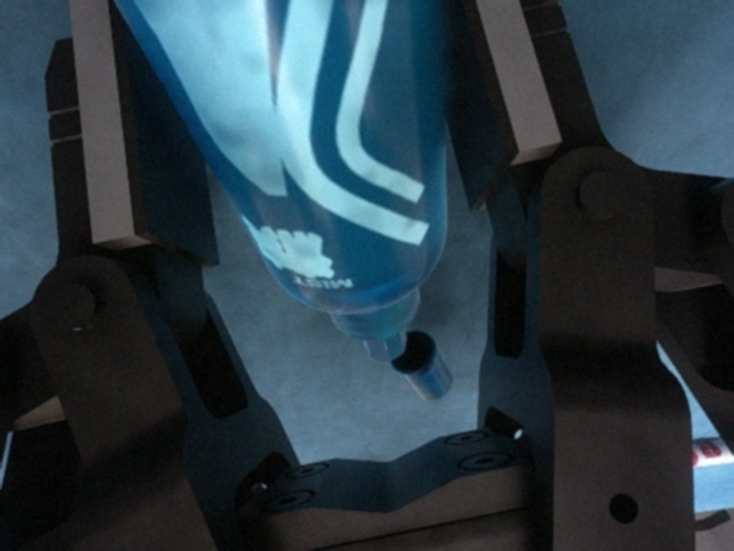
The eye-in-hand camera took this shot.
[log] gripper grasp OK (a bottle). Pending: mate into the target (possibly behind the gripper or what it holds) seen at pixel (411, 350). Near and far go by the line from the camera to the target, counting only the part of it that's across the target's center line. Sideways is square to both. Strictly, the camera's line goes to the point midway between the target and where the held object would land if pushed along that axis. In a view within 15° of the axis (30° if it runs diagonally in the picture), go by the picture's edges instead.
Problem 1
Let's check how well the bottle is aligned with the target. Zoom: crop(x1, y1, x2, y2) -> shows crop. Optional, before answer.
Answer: crop(250, 210, 500, 460)
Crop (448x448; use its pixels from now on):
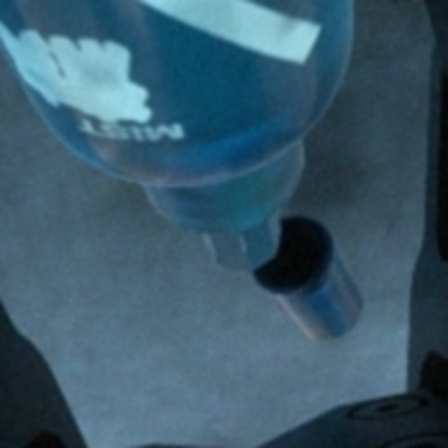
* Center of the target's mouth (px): [289, 252]
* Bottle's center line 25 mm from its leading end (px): [221, 160]
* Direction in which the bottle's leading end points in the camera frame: [0.17, 0.60, 0.78]
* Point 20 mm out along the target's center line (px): [253, 200]
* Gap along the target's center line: 20.4 mm
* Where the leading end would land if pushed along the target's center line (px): [282, 289]
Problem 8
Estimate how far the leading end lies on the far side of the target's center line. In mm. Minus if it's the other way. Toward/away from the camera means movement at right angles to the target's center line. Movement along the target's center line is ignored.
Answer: -6.1
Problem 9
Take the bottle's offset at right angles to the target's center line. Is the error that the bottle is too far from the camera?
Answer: No
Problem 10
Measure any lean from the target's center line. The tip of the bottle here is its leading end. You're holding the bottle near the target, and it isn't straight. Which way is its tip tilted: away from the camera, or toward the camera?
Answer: away
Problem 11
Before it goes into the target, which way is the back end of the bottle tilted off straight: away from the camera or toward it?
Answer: The back end is tilted 10° toward the camera.
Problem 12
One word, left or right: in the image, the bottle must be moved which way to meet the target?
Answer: right
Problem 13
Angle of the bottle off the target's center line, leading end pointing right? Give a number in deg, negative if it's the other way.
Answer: -11
